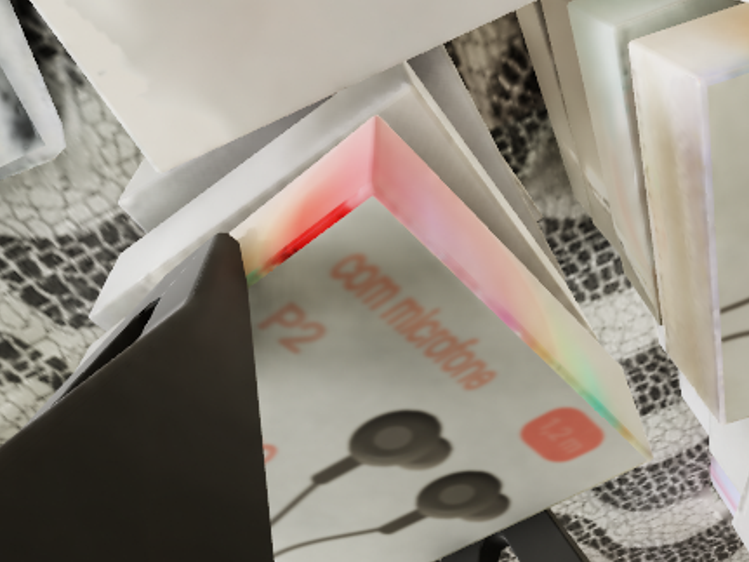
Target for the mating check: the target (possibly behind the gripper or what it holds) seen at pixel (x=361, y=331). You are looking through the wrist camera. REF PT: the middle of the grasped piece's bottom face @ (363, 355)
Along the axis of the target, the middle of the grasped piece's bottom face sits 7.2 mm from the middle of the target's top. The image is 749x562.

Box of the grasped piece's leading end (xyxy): [90, 109, 622, 506]
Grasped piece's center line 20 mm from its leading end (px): (359, 441)
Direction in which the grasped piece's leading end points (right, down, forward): [-0.02, -0.56, 0.83]
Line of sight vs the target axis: 39°
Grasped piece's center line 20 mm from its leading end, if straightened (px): (371, 434)
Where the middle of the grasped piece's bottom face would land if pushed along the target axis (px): (361, 331)
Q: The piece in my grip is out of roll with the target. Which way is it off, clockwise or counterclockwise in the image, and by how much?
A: Counterclockwise, by 6°.
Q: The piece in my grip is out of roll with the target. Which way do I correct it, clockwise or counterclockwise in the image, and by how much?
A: Clockwise, by 6°.
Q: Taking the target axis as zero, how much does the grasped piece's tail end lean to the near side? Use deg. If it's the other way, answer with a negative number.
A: -5
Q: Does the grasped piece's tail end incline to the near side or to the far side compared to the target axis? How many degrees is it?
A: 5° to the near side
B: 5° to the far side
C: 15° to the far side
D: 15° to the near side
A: B
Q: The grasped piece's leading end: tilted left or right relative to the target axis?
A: Right
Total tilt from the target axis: 8°
